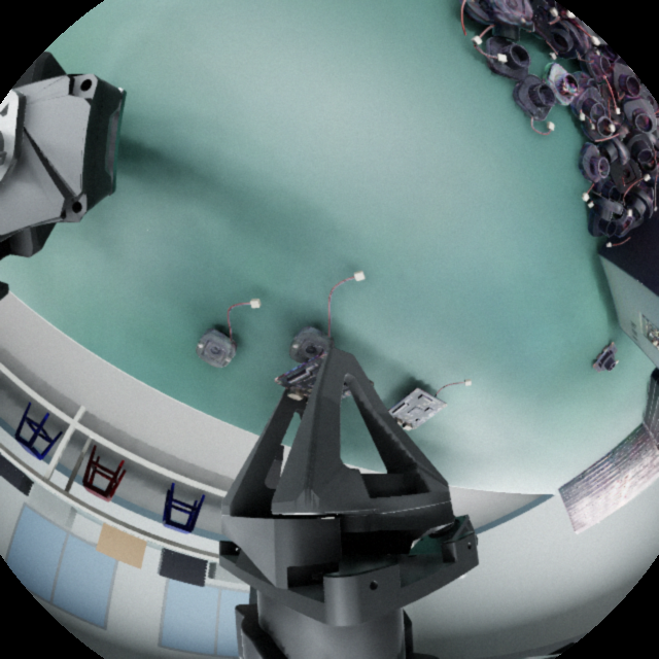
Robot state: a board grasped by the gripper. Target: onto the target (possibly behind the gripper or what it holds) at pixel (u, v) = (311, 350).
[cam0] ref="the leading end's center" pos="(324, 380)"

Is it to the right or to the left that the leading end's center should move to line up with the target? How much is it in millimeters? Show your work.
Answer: Leading end at (324, 380), target at (311, 350)
Gap along the axis ≈ 27.2 mm
Pushed straight on, it lands at (324, 348)
Its miss has a component of 12.8 px to the right
Scale that way ≈ 1.66 px/mm
Offset = 12.8 / 1.66 = 7.7 mm
=> Left, 7.7 mm
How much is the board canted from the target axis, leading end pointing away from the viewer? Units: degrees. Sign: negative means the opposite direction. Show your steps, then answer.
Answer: If it were straight, the board would be seen about 46° from end-on
It's seen about 58° from end-on
Its back end leans 58 - 46 = 12° away from the viewer, so its leading end points toward the viewer
=> -12
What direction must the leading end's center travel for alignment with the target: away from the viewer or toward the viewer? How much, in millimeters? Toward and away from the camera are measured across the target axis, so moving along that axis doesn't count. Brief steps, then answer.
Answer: Leading end at (324, 380), target at (311, 350)
Gap along the axis ≈ 27.2 mm
Pushed straight on, it lands at (324, 348)
Its miss has a component of 2.9 px toward the viewer
Scale that way ≈ 1.28 px/mm
Offset = 2.9 / 1.28 = 2.3 mm
=> Away, 2.3 mm
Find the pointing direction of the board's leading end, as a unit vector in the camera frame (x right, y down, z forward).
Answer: [0.02, -0.74, 0.67]
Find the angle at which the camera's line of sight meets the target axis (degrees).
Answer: 40°
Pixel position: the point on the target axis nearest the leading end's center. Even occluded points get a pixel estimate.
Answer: (309, 383)
